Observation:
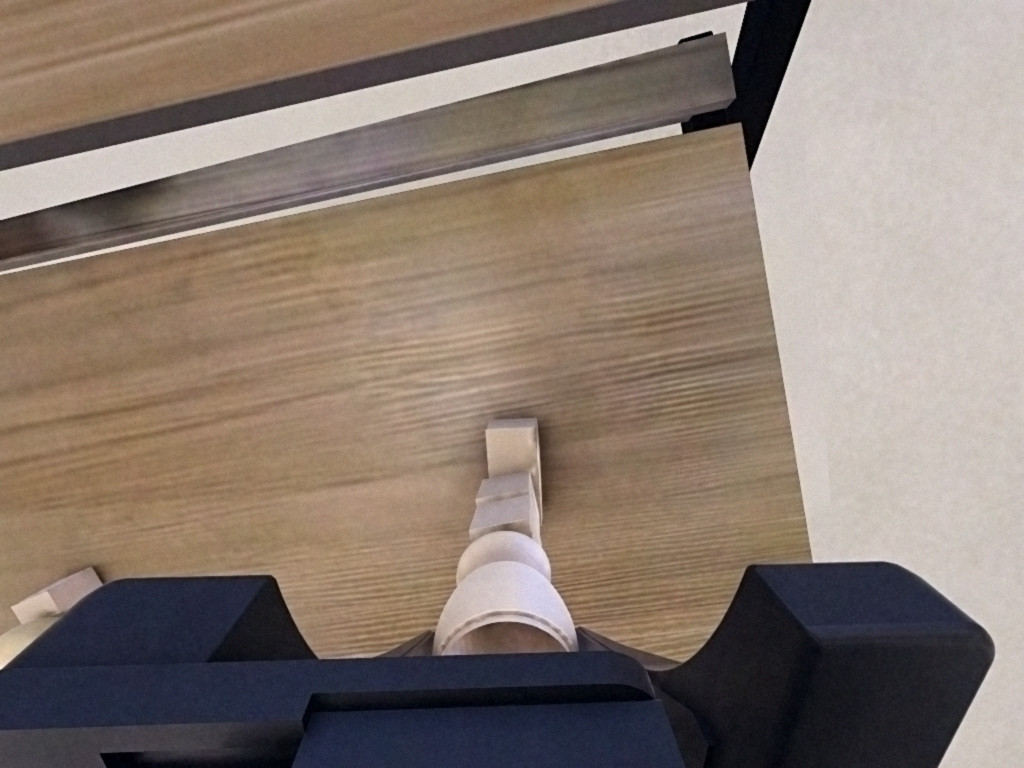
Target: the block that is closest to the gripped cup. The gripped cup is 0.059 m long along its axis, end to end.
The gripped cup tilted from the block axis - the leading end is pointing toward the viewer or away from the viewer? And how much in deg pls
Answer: Away, 2 deg
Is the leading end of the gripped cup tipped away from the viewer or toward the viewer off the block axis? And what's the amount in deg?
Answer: Away, 2 deg
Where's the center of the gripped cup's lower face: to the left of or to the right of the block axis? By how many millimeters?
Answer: Right, 0.4 mm
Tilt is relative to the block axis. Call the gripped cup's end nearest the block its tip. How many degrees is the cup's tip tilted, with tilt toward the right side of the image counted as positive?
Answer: -5°
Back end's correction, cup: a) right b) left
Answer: b
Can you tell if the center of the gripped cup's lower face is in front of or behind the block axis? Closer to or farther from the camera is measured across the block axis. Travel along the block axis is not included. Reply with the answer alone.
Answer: Behind
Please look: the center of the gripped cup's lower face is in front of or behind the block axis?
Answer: Behind
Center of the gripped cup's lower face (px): (503, 574)
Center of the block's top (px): (505, 555)
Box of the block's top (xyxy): [467, 519, 543, 589]
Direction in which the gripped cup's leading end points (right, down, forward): [-0.03, -0.12, 0.99]
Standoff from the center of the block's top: 11.5 mm
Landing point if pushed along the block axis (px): (505, 560)
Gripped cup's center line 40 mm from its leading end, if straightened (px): (495, 642)
